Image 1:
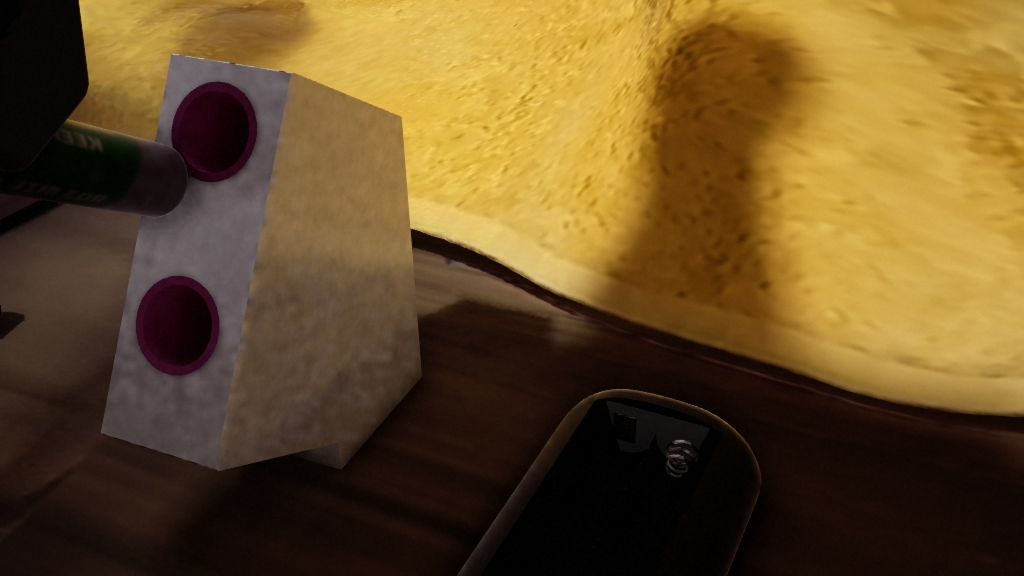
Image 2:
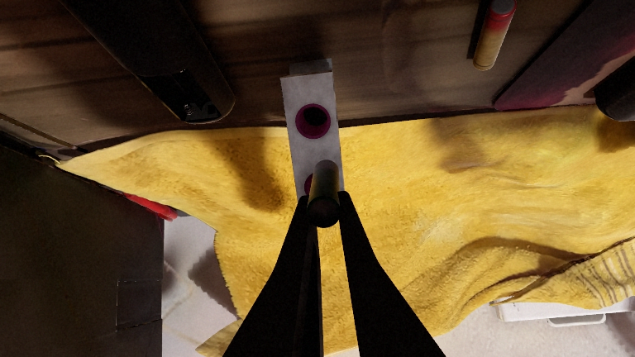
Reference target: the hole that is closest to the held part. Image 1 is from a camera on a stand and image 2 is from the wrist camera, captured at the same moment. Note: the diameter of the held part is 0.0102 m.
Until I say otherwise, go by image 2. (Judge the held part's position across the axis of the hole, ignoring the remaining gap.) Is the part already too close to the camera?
Yes

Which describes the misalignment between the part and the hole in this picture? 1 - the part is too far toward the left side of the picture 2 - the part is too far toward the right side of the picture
2
